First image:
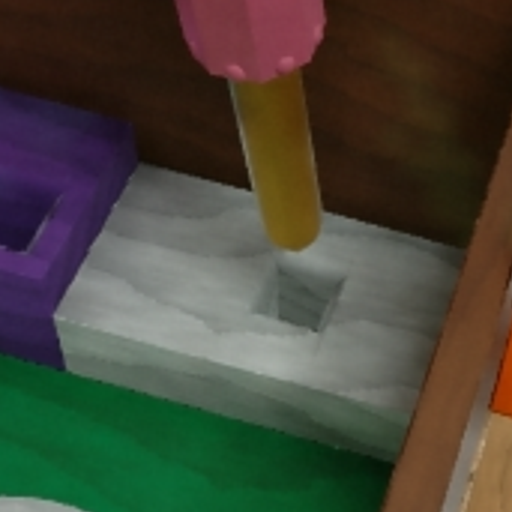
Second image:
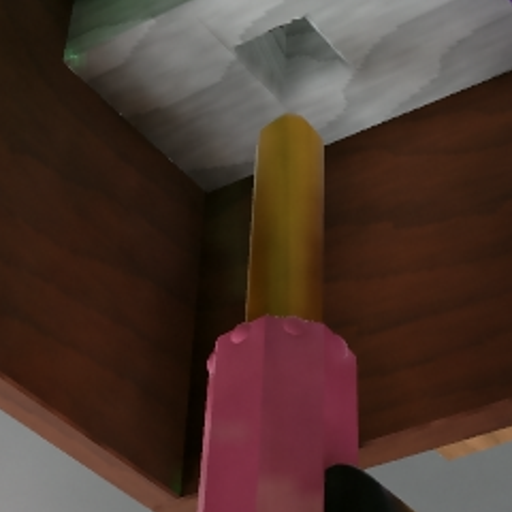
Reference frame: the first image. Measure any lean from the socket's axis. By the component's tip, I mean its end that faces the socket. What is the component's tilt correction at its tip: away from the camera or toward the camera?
The tip needs 5.5° toward the camera.
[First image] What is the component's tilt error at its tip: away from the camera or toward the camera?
The tip is off by 5.5° away from the camera.
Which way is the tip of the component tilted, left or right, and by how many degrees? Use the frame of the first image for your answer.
Right, 7.0 degrees
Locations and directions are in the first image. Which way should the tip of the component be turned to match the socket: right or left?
Left
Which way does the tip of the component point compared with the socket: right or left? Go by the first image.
Right
